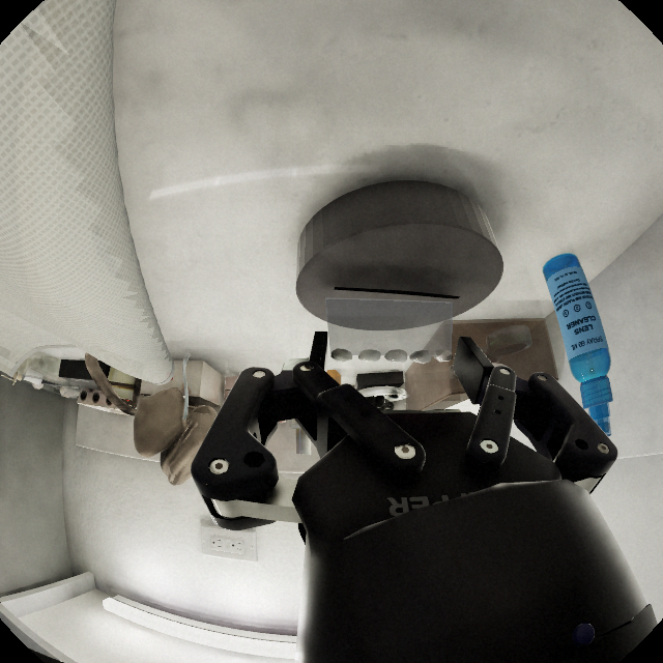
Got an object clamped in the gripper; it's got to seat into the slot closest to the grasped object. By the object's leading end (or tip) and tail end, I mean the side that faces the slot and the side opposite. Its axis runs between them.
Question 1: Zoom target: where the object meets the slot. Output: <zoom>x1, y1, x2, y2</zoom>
<zoom>260, 200, 500, 440</zoom>
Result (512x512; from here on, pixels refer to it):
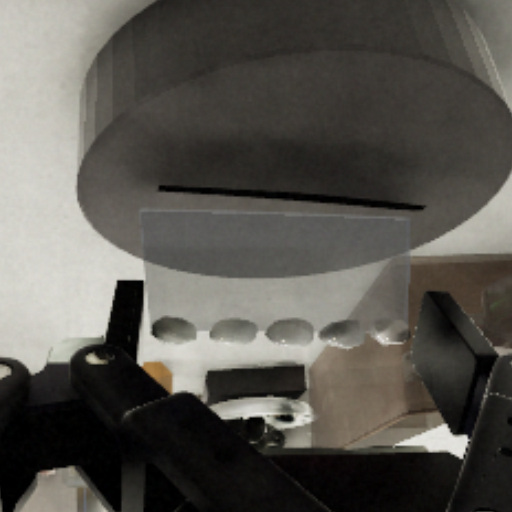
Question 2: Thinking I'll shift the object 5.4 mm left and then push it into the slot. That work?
Not yet. That move goes the wrong way. Tilt the object's tail end 2° right and 8° towards the camera, pivoting on its leading end. Shift the object 5.4 mm right. Then push it straight in.
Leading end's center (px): (284, 212)
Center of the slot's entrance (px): (302, 197)
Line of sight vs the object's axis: 71°
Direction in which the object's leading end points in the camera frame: [-0.02, -0.97, 0.23]
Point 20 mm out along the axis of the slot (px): (312, 267)
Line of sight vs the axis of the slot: 62°
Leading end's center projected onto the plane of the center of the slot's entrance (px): (282, 199)
